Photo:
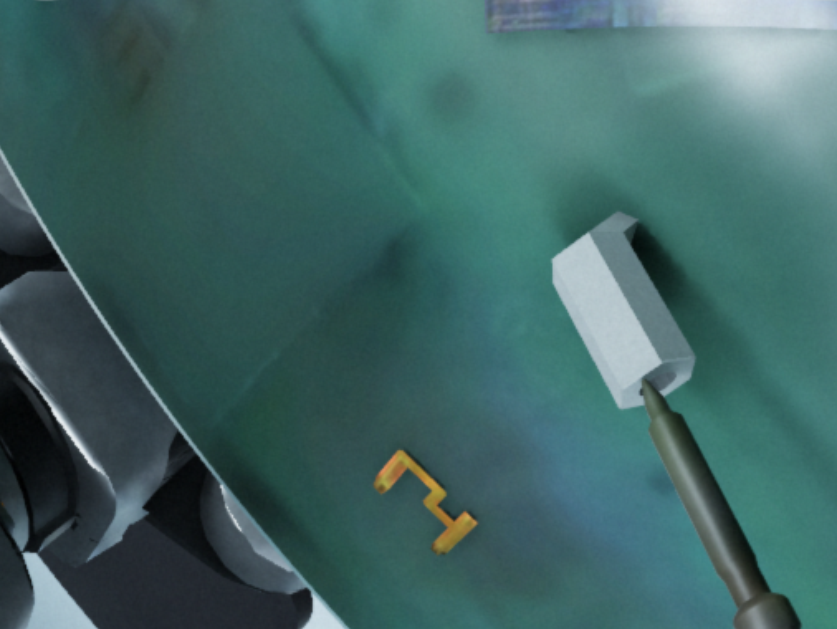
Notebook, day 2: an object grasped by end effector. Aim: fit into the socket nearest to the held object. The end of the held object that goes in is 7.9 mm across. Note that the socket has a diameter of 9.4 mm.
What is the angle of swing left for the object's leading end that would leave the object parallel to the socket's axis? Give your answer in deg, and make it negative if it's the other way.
2
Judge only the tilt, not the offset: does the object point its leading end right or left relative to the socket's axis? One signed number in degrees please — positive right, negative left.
2
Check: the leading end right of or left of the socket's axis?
left
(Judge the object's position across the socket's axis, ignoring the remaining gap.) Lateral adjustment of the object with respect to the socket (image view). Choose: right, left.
Right
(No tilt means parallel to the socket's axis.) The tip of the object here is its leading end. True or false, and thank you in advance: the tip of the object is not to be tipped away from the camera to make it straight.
True
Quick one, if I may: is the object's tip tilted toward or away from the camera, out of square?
Away
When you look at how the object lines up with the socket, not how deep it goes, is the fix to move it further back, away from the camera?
Yes
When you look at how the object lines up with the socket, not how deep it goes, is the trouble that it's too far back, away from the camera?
No
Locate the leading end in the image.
[643, 380]
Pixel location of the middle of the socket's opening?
[657, 384]
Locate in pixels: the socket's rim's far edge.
[661, 390]
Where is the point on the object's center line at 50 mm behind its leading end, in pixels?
[745, 583]
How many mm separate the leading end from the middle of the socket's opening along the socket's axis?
0.9 mm
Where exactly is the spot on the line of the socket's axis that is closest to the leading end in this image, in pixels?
[659, 387]
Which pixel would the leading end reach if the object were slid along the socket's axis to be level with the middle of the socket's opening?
[641, 377]
